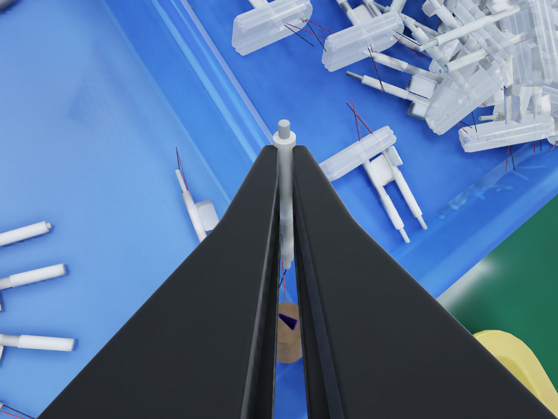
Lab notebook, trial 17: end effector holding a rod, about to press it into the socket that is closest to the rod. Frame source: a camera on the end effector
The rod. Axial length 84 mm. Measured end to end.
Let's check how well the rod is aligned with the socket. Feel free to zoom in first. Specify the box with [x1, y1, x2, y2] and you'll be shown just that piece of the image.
[220, 230, 320, 330]
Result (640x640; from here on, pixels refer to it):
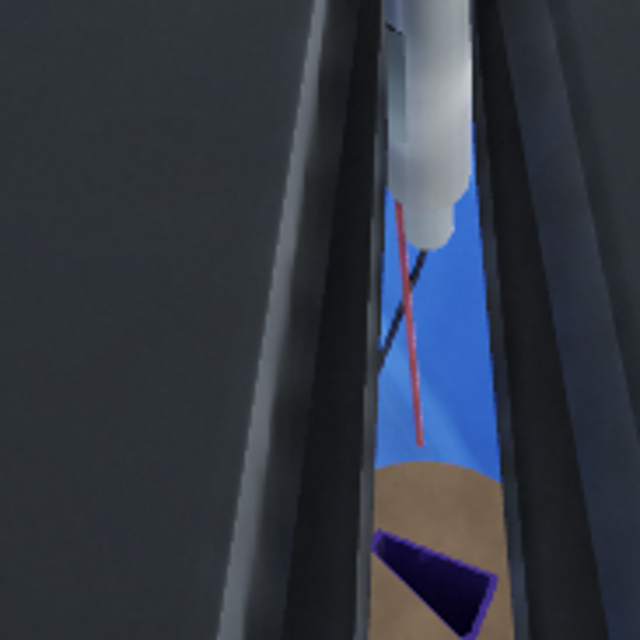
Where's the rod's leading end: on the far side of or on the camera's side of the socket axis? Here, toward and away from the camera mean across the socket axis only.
far side
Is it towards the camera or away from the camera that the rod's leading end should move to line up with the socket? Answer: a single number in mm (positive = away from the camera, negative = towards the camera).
-8
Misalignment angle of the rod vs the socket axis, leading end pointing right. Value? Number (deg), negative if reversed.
0
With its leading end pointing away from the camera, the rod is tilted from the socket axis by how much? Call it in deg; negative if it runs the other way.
1
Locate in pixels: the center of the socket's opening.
(423, 586)
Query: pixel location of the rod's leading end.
(389, 433)
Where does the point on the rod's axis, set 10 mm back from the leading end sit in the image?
(385, 351)
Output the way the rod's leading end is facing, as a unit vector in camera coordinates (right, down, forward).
[0.03, 0.64, 0.77]
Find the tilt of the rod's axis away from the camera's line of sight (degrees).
27°
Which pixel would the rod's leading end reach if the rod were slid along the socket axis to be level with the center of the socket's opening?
(390, 455)
